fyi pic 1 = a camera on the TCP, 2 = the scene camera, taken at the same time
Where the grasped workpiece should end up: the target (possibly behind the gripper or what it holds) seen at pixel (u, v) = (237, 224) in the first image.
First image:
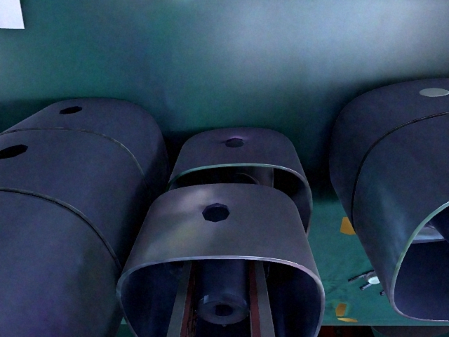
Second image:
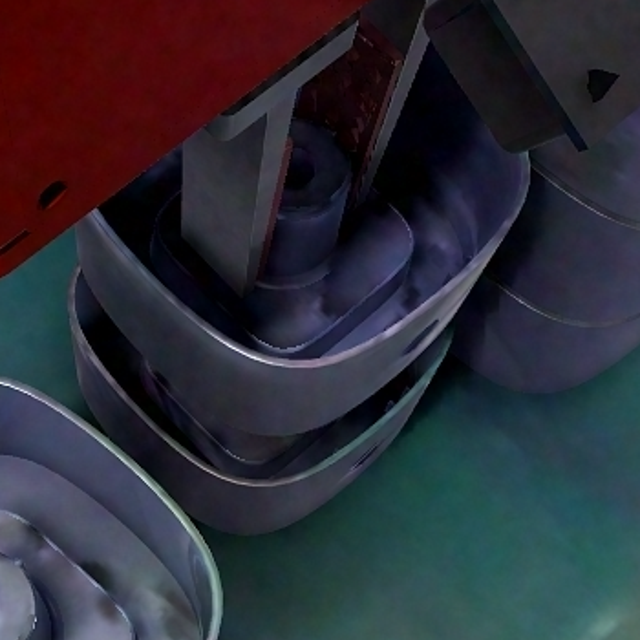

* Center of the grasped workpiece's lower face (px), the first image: [224, 242]
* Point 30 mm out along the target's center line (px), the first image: [238, 271]
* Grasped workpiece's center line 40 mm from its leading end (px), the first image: [222, 316]
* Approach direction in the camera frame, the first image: [0.04, -0.56, 0.83]
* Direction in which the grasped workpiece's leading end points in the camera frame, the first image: [0.03, -0.53, 0.84]
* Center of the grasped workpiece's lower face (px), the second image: [272, 253]
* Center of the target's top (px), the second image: [259, 303]
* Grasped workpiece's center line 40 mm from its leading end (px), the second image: [294, 161]
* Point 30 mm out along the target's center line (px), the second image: [272, 238]
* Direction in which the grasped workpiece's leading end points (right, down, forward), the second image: [0.03, 0.31, 0.95]
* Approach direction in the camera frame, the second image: [0.03, 0.34, 0.94]
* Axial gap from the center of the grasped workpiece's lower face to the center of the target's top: 8 mm
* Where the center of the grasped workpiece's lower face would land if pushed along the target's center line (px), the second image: [268, 271]
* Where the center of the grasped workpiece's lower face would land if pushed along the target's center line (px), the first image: [225, 230]
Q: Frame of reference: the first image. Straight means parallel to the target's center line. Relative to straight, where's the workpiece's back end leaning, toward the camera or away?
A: It's leaning toward the camera.
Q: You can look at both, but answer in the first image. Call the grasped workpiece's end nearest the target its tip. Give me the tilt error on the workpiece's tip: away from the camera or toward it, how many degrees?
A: Away from the camera, 2°
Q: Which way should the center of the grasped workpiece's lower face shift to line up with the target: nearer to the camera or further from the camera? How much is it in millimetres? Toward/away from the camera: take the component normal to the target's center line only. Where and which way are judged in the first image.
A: Nearer, 5 mm
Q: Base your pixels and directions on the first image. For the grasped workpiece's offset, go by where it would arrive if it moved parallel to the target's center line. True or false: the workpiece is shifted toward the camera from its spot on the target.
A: False
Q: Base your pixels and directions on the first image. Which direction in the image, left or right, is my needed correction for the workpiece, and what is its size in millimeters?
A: Right, 7 mm
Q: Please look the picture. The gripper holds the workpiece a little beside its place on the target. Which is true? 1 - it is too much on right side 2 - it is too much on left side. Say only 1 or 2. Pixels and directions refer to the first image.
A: 2
